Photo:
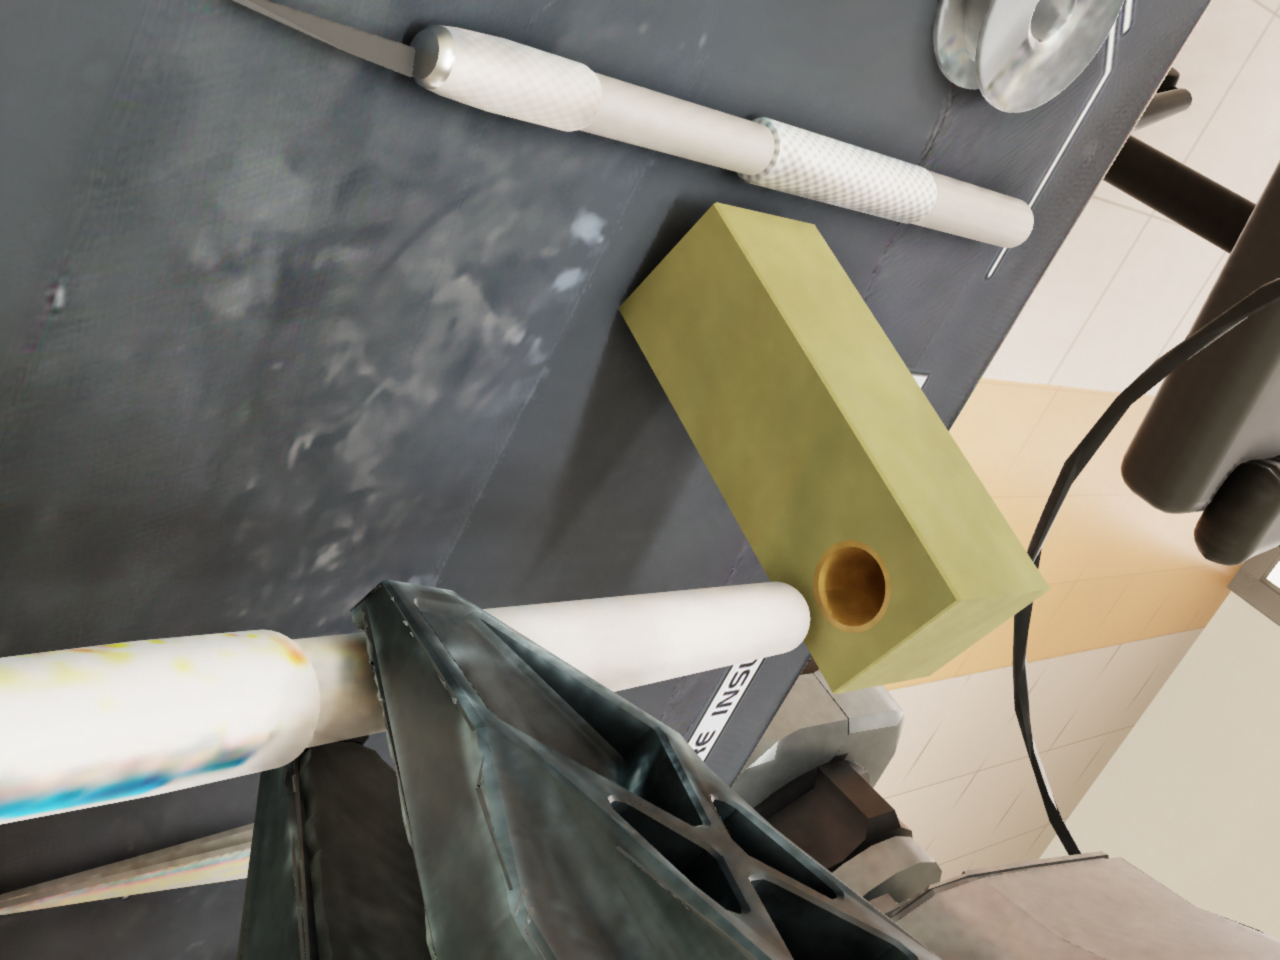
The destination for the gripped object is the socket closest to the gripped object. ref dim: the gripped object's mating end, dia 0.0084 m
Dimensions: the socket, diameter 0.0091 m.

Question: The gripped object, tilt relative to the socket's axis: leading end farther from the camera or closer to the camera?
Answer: farther

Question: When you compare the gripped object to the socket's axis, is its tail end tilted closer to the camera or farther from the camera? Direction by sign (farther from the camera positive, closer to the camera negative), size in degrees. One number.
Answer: -17

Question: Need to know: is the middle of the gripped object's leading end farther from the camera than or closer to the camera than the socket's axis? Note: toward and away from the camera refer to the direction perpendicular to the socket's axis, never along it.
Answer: farther

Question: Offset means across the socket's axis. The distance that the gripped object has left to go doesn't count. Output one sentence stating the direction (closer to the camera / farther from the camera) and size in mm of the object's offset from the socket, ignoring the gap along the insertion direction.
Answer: The object is 9.4 mm farther from the camera.

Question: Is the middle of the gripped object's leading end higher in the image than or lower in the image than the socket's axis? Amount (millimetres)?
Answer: lower, 2.6 mm
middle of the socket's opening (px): (851, 586)
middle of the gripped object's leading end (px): (776, 617)
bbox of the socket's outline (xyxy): [818, 546, 885, 626]
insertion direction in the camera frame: [0.67, 0.00, 0.74]
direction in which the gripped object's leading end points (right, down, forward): [0.43, 0.03, 0.90]
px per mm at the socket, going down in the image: 8.8
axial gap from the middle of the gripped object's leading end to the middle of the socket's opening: 2.2 mm
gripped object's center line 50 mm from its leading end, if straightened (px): (444, 656)
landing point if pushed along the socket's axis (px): (788, 616)
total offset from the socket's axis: 9.7 mm
